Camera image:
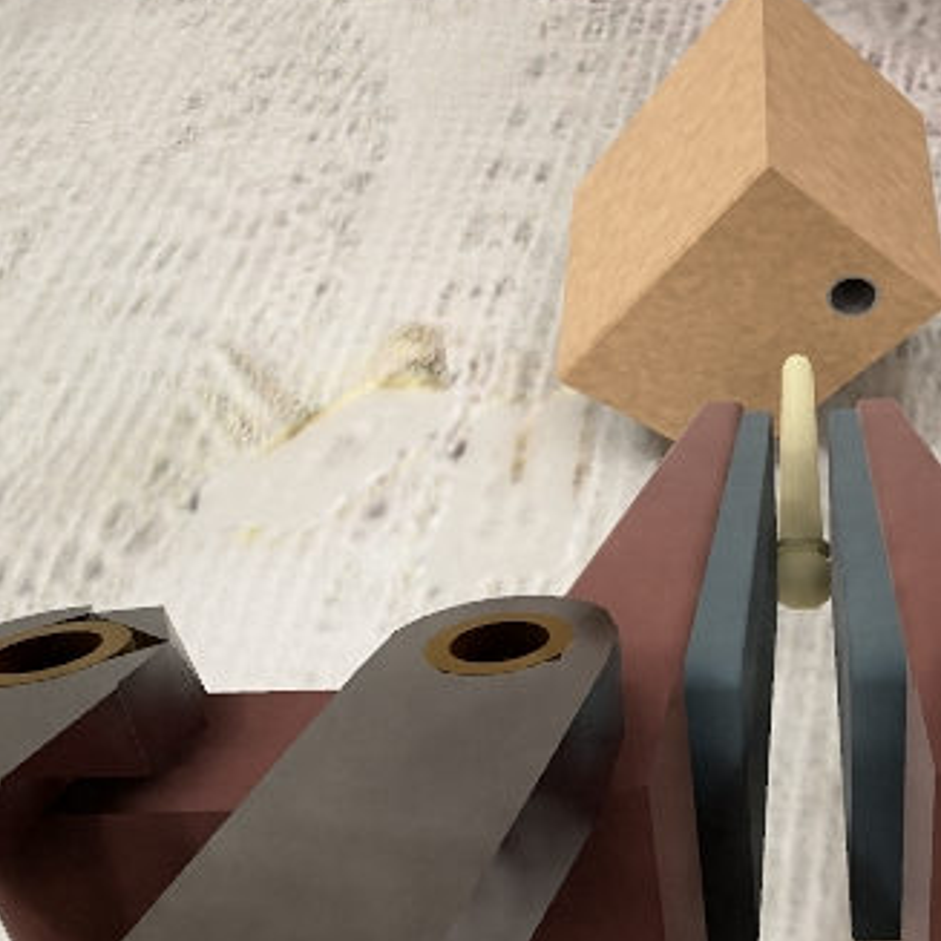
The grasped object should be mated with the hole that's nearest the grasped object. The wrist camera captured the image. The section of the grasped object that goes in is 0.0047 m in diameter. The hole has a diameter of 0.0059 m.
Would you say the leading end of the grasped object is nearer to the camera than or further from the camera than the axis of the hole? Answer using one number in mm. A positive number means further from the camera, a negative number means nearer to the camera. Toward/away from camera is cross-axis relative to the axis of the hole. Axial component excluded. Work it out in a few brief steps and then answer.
Leading end at (797, 360), hole at (852, 296)
Gap along the axis ≈ 15.6 mm
Pushed straight in, it lands at (792, 264)
Its miss has a component of 35.5 px nearer to the camera
Scale that way ≈ 6.33 px/mm
Offset = 35.5 / 6.33 = 5.6 mm
=> -5.6
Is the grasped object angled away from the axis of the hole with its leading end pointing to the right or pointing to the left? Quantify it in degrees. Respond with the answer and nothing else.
right, 2 degrees
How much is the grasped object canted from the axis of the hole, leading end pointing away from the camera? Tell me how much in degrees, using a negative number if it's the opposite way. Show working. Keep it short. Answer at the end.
If it were straight, the grasped object would be seen about 46° from end-on
It's seen about 59° from end-on
Its rear end leans 59 - 46 = 13° further from the camera, so its leading end points nearer to the camera
=> -13
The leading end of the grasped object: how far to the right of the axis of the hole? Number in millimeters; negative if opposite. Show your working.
Leading end at (797, 360), hole at (852, 296)
Gap along the axis ≈ 15.6 mm
Pushed straight in, it lands at (792, 264)
Its miss has a component of 58.1 px to the left
Scale that way ≈ 7.98 px/mm
Offset = 58.1 / 7.98 = 7.3 mm
=> -7.3
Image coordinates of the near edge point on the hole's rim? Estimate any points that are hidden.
(852, 278)
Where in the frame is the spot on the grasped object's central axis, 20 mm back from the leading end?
(801, 522)
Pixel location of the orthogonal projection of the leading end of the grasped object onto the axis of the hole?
(860, 390)
